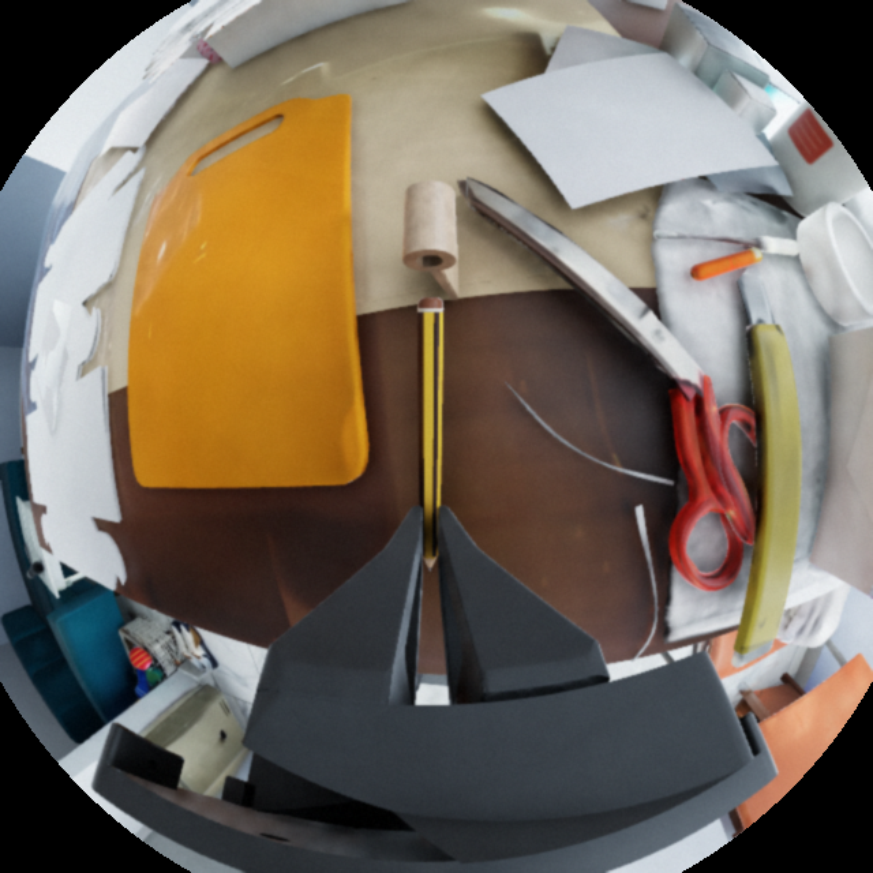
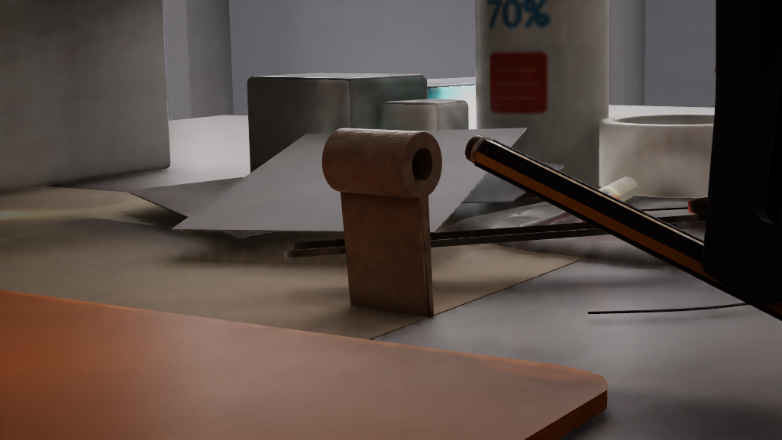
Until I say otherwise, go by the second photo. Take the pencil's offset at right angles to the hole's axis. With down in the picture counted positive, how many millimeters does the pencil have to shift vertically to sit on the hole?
5.0 mm

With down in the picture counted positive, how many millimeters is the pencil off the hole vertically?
-5.0 mm

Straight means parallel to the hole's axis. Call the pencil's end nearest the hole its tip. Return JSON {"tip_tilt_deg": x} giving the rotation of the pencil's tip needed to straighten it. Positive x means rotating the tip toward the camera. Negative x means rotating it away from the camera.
{"tip_tilt_deg": 2}

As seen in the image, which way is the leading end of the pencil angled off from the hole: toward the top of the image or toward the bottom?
top

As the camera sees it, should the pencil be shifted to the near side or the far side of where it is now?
the near side

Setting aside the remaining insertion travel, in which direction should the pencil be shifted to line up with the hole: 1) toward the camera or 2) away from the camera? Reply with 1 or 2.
1

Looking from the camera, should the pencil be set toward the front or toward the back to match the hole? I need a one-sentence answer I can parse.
It should be set toward the front.
